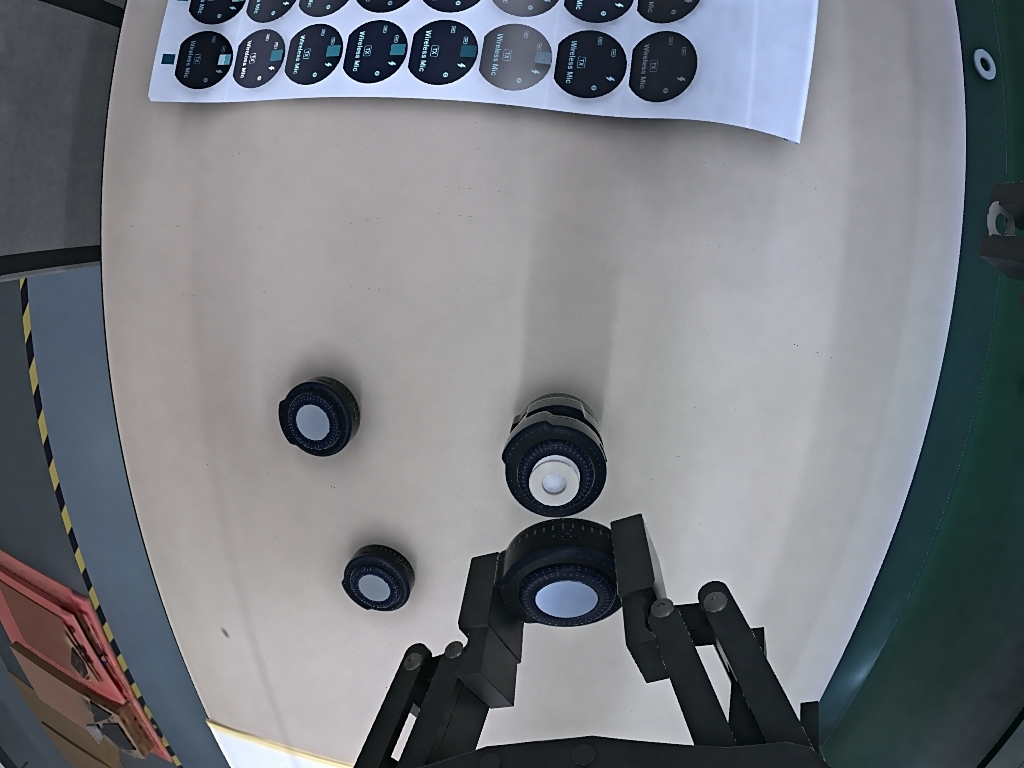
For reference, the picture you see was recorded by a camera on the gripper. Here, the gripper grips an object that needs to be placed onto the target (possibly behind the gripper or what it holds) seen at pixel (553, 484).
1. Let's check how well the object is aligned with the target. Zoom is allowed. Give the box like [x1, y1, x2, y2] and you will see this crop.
[430, 410, 670, 650]
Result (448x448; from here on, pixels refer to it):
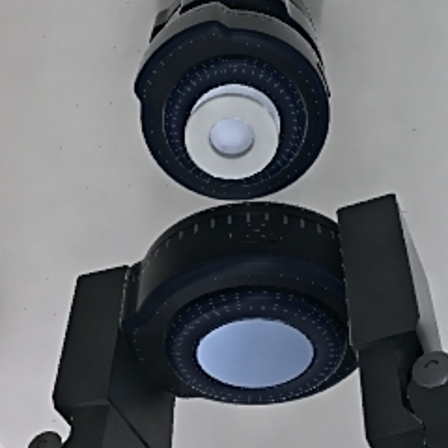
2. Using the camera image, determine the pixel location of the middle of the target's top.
x=231, y=138
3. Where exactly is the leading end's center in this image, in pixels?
x=248, y=282
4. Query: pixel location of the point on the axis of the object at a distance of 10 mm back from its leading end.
x=248, y=342
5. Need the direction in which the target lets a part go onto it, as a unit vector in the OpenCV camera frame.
[0.10, -0.26, 0.96]
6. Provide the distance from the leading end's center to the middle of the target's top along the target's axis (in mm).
27.2 mm
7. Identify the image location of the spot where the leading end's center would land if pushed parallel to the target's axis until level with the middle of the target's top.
x=250, y=181
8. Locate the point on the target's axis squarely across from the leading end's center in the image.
x=226, y=234
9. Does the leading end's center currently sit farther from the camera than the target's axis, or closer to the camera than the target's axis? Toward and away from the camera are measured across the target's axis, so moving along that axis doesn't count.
farther
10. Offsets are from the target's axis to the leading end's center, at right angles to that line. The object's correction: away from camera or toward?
Toward the camera.
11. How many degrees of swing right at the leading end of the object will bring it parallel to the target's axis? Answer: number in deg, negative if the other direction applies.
1
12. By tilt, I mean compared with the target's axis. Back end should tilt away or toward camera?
toward
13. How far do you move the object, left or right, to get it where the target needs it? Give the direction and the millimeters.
3.1 mm left
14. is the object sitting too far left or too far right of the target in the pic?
too far right
